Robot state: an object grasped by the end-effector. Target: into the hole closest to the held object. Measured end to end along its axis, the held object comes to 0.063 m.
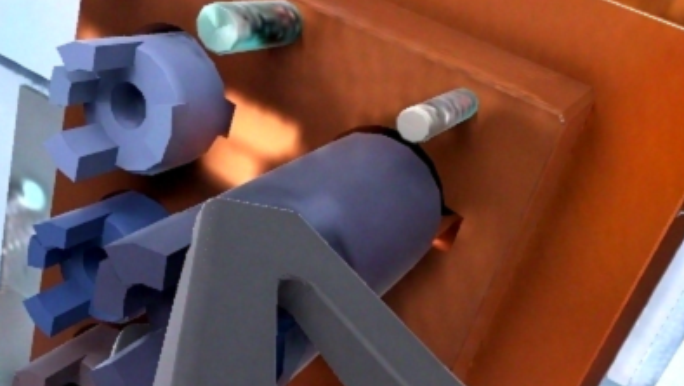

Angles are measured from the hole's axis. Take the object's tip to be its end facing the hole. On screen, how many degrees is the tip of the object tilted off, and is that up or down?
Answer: 3°, up

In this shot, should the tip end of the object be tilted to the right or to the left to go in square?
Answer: It should be tilted to the left.

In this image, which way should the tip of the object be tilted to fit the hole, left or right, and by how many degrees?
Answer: Left, 2 degrees

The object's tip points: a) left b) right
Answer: b
